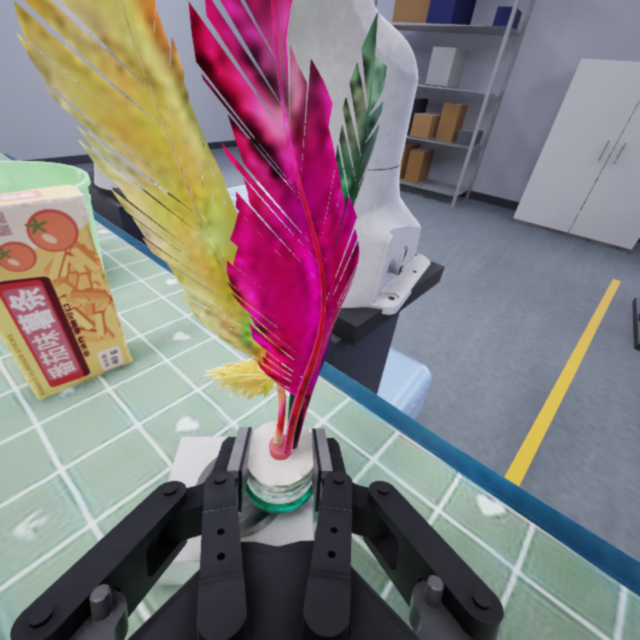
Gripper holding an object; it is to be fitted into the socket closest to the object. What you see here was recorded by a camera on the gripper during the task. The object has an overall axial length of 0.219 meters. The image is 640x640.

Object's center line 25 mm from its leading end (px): [280, 450]
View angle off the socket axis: 28°

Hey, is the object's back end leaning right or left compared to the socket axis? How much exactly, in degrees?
Left, 1°
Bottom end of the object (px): [280, 475]
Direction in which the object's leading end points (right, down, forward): [-0.07, 0.80, 0.60]
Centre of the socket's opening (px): [241, 488]

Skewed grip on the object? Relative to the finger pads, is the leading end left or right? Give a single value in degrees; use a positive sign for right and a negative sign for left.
2
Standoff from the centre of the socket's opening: 8 mm
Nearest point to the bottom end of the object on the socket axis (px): [240, 481]
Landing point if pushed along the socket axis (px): [280, 482]

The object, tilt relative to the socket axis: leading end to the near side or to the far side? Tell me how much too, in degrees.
Far side, 1°

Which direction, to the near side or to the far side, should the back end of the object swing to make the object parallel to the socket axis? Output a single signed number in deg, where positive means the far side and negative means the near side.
1
